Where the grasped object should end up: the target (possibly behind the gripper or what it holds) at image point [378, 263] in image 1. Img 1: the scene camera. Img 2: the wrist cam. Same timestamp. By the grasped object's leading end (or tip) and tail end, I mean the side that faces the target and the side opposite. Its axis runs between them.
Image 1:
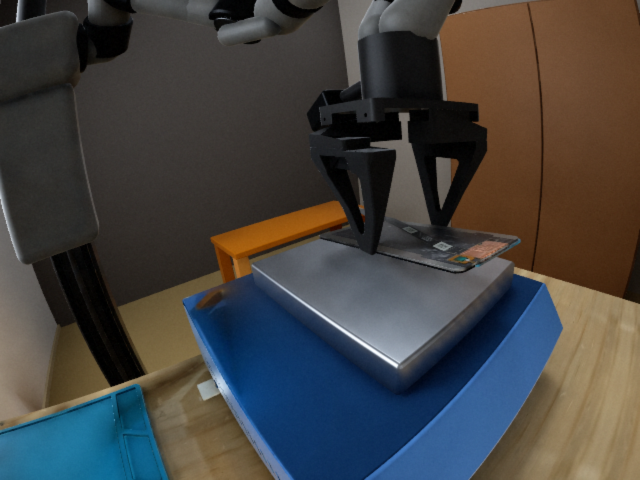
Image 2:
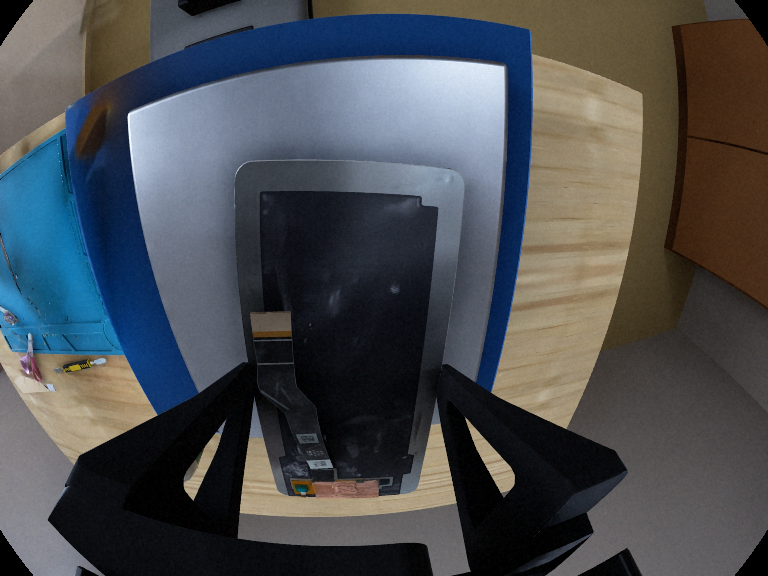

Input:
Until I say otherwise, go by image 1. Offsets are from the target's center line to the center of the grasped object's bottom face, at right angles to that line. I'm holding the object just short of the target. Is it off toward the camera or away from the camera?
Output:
It's off toward the camera.
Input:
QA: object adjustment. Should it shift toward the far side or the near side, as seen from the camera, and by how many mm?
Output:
Far side, 9.1 mm
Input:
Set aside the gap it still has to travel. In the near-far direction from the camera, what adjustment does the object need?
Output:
Move it farther from the camera.
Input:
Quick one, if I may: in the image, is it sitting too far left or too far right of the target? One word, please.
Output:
right
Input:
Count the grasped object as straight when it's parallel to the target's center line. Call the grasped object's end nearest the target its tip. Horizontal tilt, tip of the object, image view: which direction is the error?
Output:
Right
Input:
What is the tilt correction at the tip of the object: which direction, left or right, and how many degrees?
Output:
Left, 4°
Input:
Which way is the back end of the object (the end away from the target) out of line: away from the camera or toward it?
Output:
Away from the camera
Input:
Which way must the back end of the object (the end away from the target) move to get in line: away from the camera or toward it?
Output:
Toward it
